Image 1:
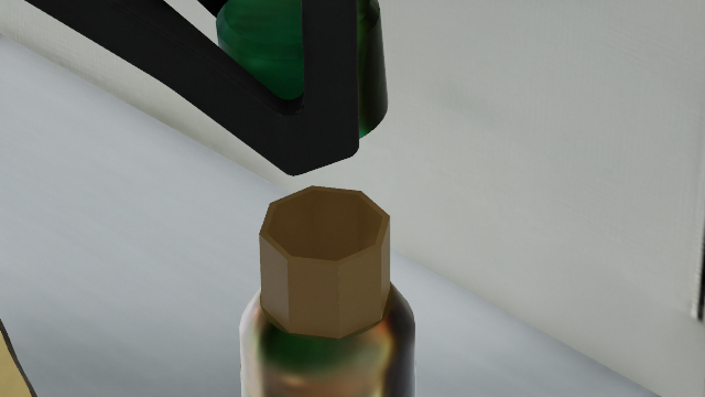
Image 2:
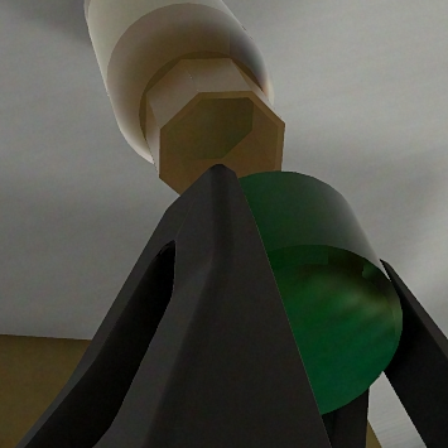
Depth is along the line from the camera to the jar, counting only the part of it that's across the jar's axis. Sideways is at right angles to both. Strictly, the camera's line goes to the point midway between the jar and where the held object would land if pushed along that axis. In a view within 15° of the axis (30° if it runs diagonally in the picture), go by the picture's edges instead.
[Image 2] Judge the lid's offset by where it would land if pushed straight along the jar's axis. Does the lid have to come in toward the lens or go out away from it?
in
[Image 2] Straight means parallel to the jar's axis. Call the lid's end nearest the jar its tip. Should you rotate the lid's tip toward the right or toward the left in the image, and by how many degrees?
Toward the left, 5°
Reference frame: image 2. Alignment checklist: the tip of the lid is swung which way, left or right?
right
